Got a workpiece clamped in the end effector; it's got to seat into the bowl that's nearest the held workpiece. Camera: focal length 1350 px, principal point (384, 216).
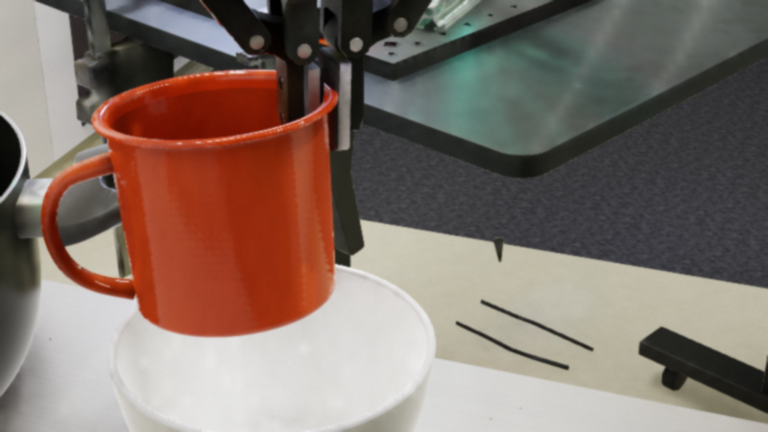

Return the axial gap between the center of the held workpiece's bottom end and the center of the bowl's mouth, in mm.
19.7 mm
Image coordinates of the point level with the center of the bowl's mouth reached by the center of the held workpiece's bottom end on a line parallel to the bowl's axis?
(240, 337)
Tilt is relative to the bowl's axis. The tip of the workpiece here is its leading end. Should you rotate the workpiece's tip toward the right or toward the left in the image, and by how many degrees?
Toward the left, 3°
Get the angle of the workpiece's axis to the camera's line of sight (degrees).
65 degrees
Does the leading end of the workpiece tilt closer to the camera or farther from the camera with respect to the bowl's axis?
closer
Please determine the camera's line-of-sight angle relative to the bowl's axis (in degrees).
57 degrees
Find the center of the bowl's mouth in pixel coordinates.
(273, 338)
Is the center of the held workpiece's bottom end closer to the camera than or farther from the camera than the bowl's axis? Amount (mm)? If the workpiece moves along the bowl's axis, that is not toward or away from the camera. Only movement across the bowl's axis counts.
farther, 2.5 mm
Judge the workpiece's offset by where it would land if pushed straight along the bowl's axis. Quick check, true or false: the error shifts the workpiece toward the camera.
False
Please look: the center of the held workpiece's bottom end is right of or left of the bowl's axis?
left
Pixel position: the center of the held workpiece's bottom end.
(237, 295)
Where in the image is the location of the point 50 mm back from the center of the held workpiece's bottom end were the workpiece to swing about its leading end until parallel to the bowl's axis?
(230, 182)
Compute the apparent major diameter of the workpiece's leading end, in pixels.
196 px
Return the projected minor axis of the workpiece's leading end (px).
81 px
